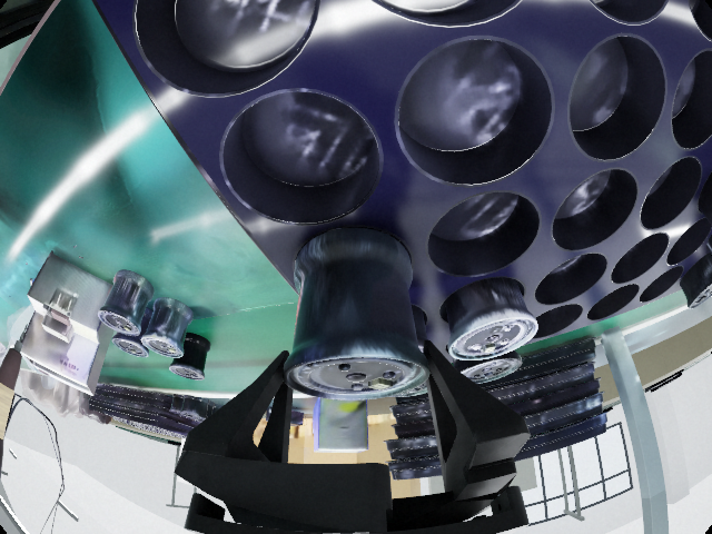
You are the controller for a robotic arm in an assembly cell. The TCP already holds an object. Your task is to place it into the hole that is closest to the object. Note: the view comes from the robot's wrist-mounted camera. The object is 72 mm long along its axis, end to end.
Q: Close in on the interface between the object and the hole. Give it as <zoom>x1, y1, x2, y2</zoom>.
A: <zoom>170, 170, 460, 460</zoom>
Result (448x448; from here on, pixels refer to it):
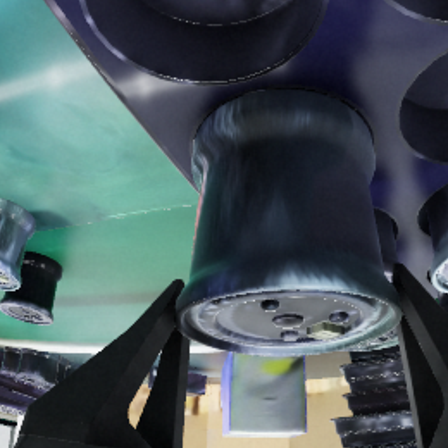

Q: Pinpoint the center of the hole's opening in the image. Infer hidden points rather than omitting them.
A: (283, 152)

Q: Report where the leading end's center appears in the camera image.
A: (283, 152)

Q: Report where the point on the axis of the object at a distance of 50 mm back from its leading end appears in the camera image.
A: (286, 267)

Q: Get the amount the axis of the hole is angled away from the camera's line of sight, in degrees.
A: 51.0°

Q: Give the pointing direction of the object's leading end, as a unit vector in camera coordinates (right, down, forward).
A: [-0.03, -0.77, 0.63]

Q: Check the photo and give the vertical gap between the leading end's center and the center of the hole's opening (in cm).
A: 0.24 cm

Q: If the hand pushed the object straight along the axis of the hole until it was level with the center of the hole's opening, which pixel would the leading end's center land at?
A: (283, 147)

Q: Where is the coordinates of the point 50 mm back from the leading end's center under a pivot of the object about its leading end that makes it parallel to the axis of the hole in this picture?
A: (285, 267)

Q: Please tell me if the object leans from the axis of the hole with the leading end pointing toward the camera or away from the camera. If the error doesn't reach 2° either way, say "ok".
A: ok

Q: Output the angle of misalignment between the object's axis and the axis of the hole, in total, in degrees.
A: 0.6°
